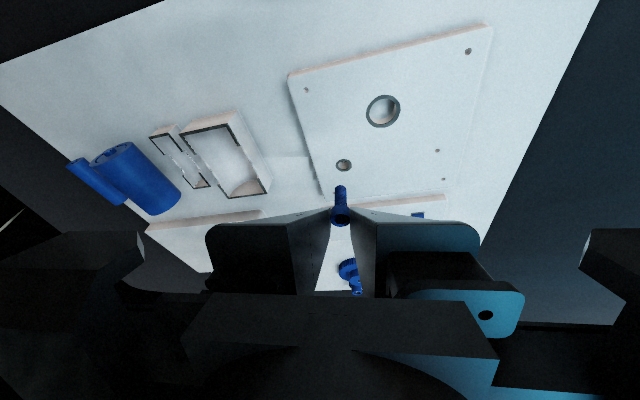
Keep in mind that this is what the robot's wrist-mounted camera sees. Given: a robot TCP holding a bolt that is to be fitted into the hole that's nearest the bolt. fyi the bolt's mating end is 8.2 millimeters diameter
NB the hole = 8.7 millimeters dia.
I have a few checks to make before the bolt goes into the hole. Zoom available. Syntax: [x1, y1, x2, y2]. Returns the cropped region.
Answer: [300, 120, 400, 220]
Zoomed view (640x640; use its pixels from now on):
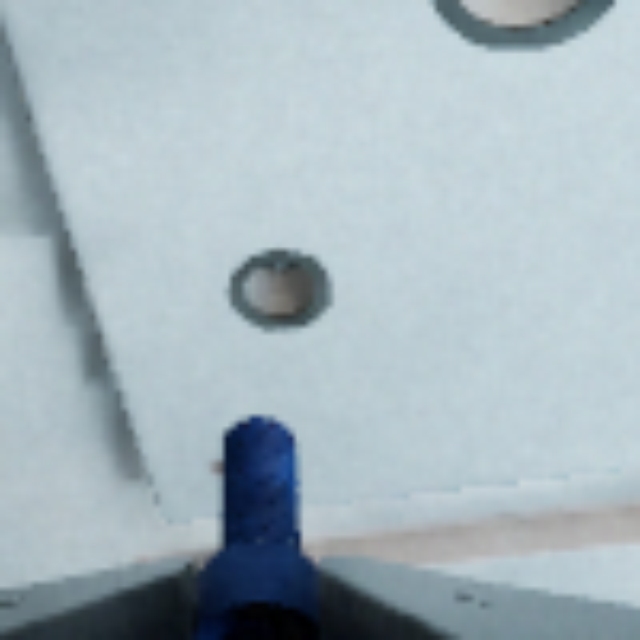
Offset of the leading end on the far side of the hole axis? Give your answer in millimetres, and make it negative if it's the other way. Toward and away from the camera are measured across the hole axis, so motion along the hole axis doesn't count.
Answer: -1.9
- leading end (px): [259, 443]
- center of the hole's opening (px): [280, 290]
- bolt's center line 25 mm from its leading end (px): [259, 618]
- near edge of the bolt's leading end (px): [259, 415]
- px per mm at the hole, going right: 8.1
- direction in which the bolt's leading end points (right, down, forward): [0.07, -0.71, 0.70]
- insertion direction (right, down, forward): [0.07, -0.72, 0.69]
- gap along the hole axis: 30.0 mm
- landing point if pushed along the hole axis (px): [260, 278]
